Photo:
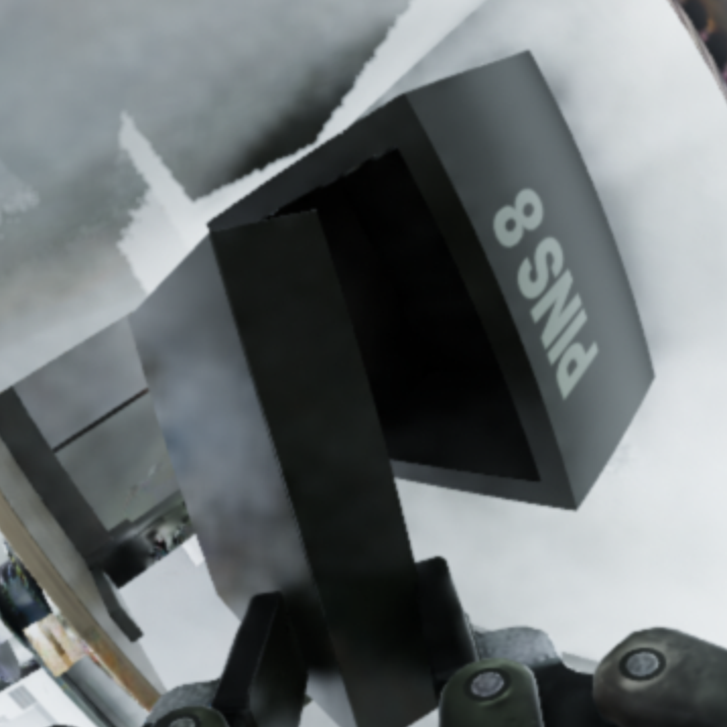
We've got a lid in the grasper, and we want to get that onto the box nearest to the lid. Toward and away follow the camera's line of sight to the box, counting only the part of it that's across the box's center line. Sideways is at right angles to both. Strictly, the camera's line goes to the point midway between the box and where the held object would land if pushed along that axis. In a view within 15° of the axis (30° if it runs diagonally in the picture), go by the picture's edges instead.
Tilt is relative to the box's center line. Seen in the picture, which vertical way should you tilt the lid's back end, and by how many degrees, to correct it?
Down, 16°
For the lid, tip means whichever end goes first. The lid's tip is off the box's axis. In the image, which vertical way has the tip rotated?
Down
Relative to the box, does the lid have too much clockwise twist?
No.
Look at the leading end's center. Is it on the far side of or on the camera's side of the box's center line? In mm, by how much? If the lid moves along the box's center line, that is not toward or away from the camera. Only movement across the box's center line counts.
far side, 9 mm
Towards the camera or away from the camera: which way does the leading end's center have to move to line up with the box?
towards
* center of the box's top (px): (366, 344)
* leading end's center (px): (282, 462)
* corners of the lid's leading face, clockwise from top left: (180, 303), (315, 208), (445, 704), (264, 575)
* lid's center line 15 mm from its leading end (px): (228, 483)
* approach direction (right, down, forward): [0.76, -0.50, 0.40]
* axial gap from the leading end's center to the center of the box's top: 36 mm
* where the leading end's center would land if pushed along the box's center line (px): (377, 384)
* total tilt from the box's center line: 16 degrees
